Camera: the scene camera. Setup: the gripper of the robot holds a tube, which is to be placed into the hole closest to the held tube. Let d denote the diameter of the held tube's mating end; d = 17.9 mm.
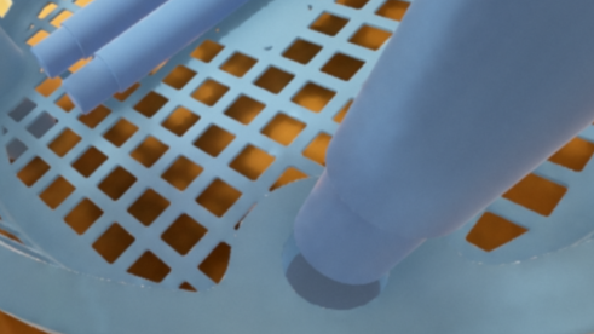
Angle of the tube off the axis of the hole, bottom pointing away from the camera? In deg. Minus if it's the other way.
-8
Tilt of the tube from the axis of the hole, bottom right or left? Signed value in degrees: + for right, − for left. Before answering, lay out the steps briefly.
Bottom at [340, 241]
30 mm back along its center line: [437, 128]
If it were straight, that would be at [356, 138]
The difference has a component of 81.5 px right
At about 8.8 px/mm, that's 81.5 / 8.8 = 9.3 mm
Its tail end leans asin(9.3 / 30) = 18° that way, so its bottom points left
So: -18
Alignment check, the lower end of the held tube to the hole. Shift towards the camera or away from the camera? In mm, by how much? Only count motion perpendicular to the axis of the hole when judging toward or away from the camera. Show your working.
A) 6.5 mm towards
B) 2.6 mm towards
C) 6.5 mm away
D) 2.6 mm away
Bottom at [340, 241], hole at [334, 260]
Gap along the axis ≈ 3.3 mm
Pushed straight in, it lands at [339, 248]
Its miss has a component of 12.6 px away from the camera
Scale that way ≈ 4.83 px/mm
Offset = 12.6 / 4.83 = 2.6 mm
So: B
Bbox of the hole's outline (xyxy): [282, 217, 389, 309]
